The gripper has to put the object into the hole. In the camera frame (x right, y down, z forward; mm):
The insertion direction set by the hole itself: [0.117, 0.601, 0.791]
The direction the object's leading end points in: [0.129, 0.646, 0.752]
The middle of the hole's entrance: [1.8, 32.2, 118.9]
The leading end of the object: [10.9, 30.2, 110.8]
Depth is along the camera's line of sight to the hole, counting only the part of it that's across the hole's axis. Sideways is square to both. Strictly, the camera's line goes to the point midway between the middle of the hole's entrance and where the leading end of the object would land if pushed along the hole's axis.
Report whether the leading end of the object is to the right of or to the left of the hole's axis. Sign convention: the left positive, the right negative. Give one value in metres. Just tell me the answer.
-0.0093

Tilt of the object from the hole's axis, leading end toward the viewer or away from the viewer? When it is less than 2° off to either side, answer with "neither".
Toward

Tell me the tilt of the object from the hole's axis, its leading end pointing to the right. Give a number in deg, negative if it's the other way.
0

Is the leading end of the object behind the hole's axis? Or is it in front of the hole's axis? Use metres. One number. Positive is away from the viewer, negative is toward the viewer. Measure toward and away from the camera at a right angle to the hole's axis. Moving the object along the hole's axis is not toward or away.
-0.0047
